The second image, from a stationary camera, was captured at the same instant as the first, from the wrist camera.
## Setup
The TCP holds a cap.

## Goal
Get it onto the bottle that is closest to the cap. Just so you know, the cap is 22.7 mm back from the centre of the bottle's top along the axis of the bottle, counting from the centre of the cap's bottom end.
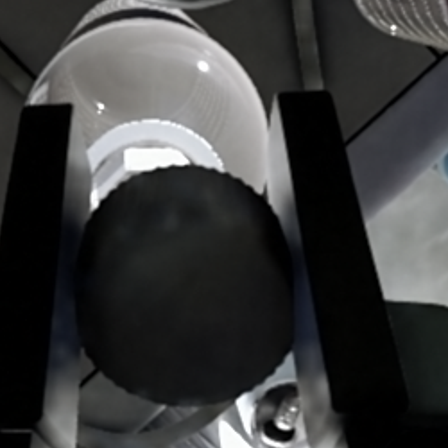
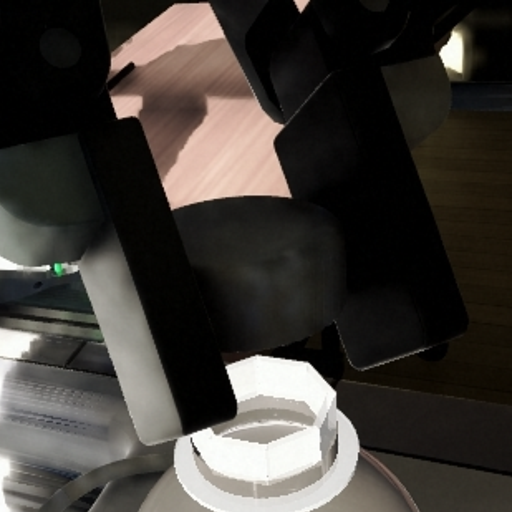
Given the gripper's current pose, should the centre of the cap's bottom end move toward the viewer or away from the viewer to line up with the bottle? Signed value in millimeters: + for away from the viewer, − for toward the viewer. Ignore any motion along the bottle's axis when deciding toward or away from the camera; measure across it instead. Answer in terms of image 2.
5.8
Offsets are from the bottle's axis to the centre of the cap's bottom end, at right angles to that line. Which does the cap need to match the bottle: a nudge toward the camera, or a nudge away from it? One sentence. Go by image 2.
It needs a nudge away from the camera.
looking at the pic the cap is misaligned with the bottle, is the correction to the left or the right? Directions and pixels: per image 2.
to the right
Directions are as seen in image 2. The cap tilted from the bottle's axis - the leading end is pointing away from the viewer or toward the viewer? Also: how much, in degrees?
toward, 7.0°
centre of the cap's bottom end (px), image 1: (183, 260)
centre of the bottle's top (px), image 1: (151, 224)
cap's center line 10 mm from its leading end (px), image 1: (185, 306)
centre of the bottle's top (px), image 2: (260, 399)
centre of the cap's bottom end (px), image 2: (240, 303)
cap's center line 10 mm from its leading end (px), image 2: (235, 237)
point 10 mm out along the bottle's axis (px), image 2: (255, 350)
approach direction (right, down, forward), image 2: [0.13, 0.77, 0.62]
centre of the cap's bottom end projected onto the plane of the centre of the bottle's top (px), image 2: (254, 423)
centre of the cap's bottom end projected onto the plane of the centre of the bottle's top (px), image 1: (171, 198)
